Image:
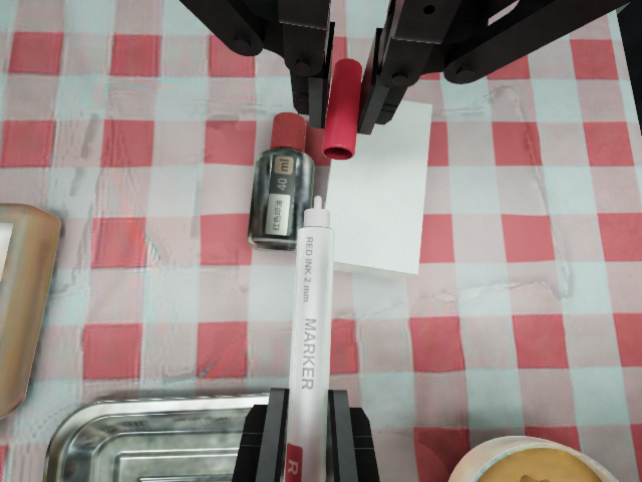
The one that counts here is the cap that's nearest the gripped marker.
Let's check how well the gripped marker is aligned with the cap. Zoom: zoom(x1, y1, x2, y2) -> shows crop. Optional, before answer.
zoom(220, 90, 420, 290)
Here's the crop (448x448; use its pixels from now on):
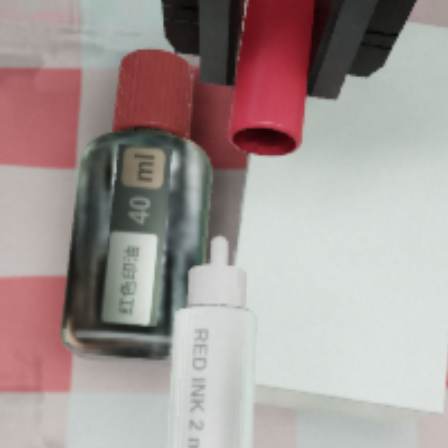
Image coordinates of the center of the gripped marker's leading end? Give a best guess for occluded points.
(219, 236)
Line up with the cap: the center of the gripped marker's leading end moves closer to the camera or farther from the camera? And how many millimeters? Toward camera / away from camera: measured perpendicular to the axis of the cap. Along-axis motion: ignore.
farther, 0.1 mm
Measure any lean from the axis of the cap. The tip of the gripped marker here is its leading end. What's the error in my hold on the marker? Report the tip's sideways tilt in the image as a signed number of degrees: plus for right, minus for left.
-4.3°
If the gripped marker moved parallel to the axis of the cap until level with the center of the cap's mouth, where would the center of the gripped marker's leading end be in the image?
(232, 138)
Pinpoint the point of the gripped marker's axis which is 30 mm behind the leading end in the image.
(211, 400)
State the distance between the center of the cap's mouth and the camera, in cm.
14.7 cm
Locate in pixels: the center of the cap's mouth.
(264, 142)
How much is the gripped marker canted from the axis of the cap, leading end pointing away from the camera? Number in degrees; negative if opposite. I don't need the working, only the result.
1.0
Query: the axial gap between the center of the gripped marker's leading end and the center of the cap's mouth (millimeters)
19.1 mm
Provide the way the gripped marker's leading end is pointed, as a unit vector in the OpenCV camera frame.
[0.05, -0.98, 0.19]
